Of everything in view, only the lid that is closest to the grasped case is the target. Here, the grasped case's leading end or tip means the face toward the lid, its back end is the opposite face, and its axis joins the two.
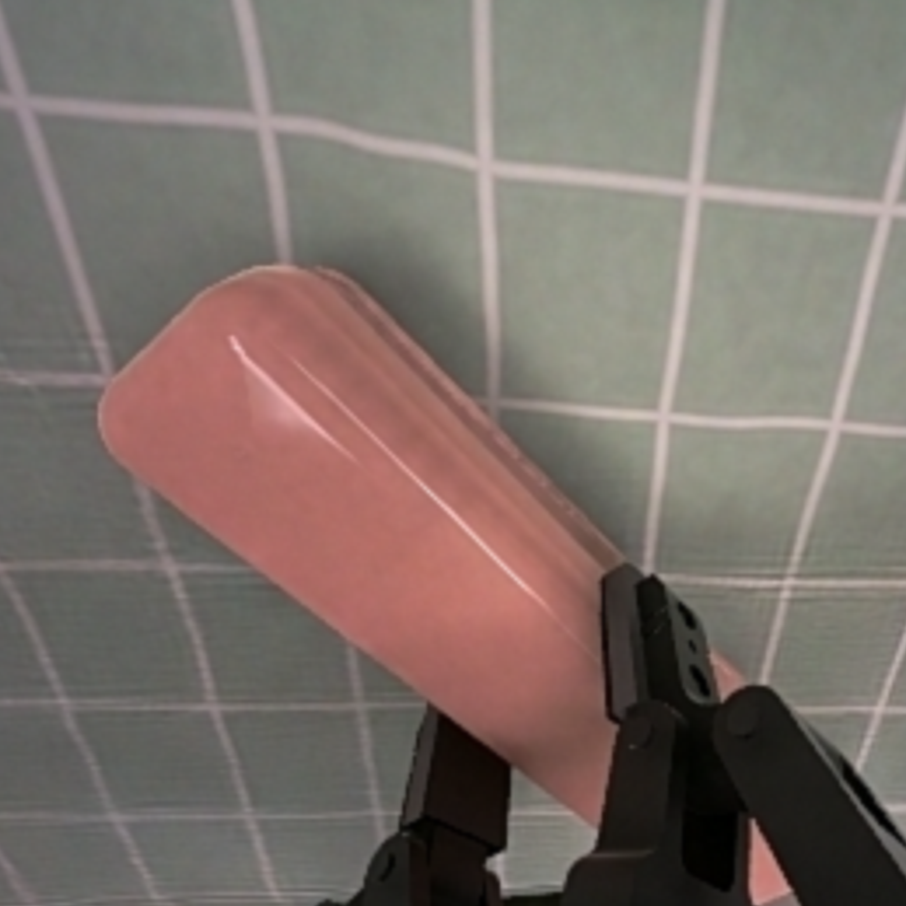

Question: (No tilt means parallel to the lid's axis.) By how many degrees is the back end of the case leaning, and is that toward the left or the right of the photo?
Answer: 4°, toward the left.
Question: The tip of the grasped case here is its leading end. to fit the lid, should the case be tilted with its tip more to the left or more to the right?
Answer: left
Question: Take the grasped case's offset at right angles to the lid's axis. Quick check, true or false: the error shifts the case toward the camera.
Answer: True
